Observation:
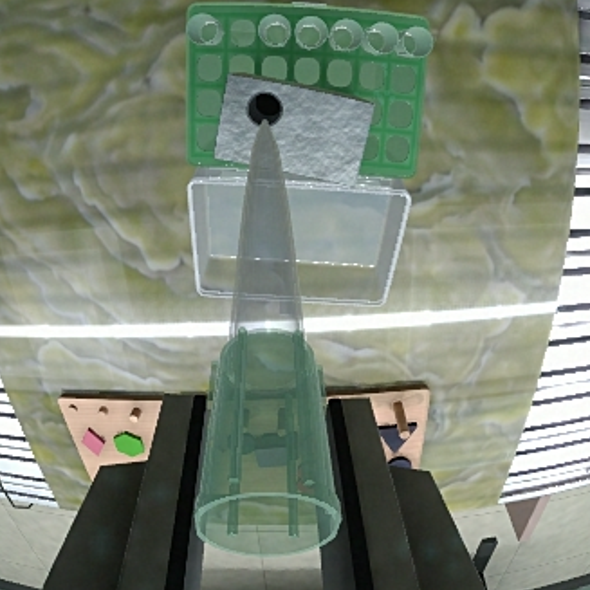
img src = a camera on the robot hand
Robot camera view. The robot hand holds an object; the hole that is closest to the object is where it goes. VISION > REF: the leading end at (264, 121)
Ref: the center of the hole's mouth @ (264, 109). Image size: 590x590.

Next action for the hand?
Swing the object's rear end 3° left and 8° up in the image, pivoting on its leading end. Move the object 0.0039 m up in the image. Then push it straight in.
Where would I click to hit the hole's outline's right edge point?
(280, 109)
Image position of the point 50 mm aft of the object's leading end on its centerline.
(265, 167)
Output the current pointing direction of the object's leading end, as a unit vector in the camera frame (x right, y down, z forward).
[0.03, -0.52, 0.85]
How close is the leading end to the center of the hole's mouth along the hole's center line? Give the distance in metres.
Can't tell exactly from nearly end-on: about 0.0070 to 0.0270 m. A side view would settle it.
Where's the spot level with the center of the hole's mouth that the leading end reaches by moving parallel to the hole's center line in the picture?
(266, 119)
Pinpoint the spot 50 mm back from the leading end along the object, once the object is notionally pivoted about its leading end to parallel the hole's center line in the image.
(254, 142)
